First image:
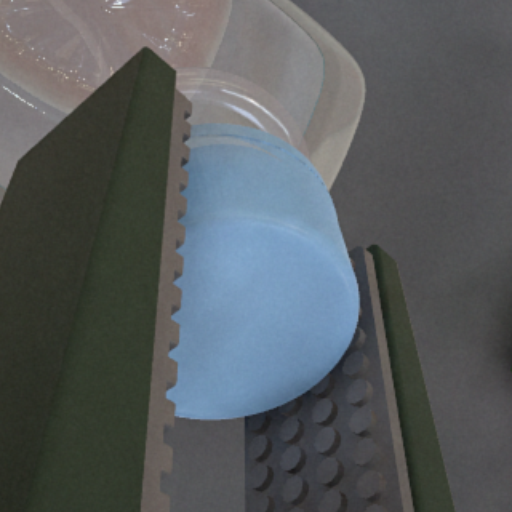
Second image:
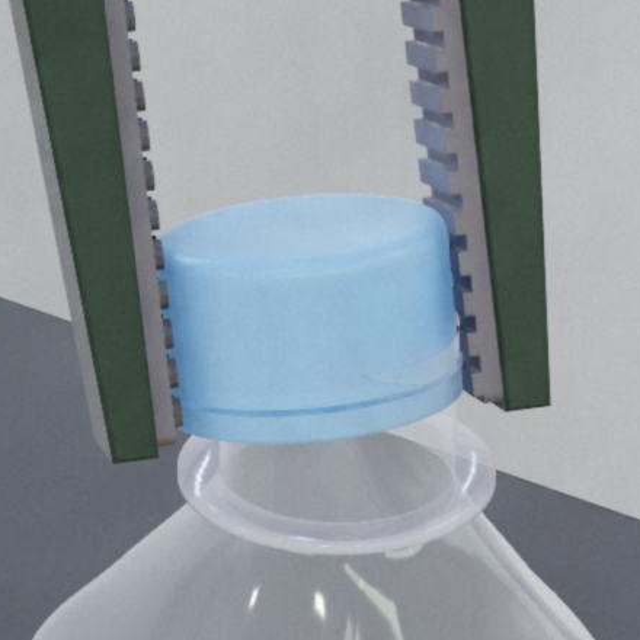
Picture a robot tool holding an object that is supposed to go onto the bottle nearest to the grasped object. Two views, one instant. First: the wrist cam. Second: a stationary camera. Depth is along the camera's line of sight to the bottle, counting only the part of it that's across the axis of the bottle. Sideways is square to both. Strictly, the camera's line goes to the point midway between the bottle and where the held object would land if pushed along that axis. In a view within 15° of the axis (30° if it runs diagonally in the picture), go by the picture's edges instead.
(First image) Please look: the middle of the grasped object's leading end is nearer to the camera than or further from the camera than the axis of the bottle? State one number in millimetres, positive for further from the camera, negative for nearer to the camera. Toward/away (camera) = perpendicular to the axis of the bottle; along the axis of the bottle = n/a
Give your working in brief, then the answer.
The first image: leading end at [210, 231], bottle at [192, 195]
The second image: leading end at [315, 401], bottle at [337, 464]
Let g be the gap along the axis, d the offset away from the first image's camera, and s the offset to the right in the first image
s ≈ 0.1 mm
In the first image it looks 5.1 mm out along the axis: 0.39 g + 0.92 d = 5.1
In the second image it looks 6.6 mm out along the axis: 0.88 g + 0.12 d - 0.47 s = 6.6
Solving: g = 7.2 mm, d = 2.5 mm
=> 2.5
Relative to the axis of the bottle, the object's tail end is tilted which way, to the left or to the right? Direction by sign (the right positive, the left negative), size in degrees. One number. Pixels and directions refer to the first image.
-10
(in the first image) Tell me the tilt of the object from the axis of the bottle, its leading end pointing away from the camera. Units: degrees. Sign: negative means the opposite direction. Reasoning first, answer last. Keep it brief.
Leading end at [210, 231]
10 mm back along its center line: [218, 280]
If it were straight, that would be at [226, 264]
The difference has a component of 11.7 px further from the camera
At about 7.47 px/mm, that's 11.7 / 7.47 = 1.6 mm
Its tail end leans asin(1.6 / 10) = 9° that way, so its leading end points nearer to the camera
=> -9
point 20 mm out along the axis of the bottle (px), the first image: [222, 257]
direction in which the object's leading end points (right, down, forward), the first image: [-0.15, -0.61, 0.78]
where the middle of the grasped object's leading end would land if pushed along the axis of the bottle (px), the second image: [314, 461]
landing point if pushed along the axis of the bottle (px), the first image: [200, 210]
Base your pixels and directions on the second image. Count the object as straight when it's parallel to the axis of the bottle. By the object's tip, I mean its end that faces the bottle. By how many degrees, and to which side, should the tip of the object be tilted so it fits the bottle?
6° to the left
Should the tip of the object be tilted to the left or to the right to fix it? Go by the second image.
The tip should be tilted to the left.
